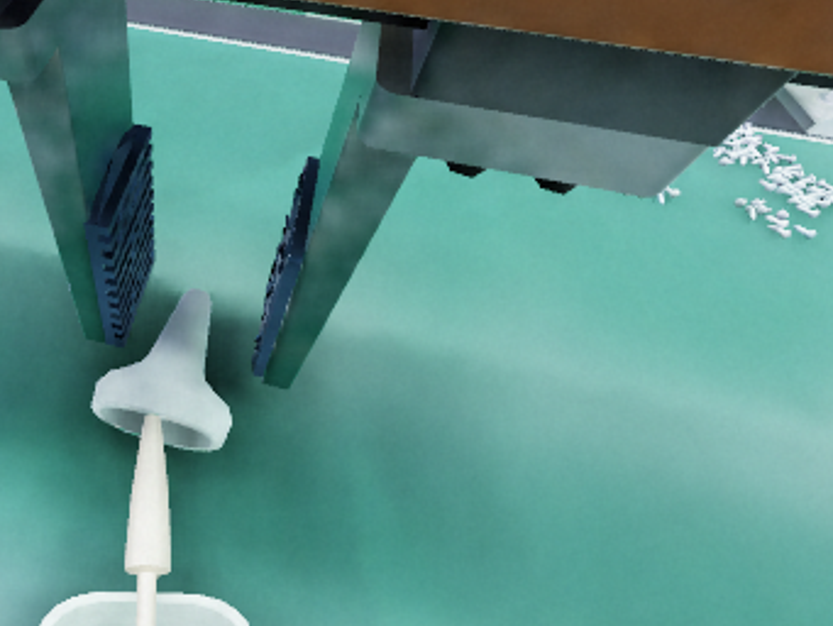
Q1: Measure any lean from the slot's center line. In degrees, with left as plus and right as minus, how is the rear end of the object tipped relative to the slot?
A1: -16°
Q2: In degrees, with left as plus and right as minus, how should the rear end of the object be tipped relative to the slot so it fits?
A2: +16°
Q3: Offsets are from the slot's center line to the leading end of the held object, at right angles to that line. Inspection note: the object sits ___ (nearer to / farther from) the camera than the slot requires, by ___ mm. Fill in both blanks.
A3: Nearer to, 7 mm
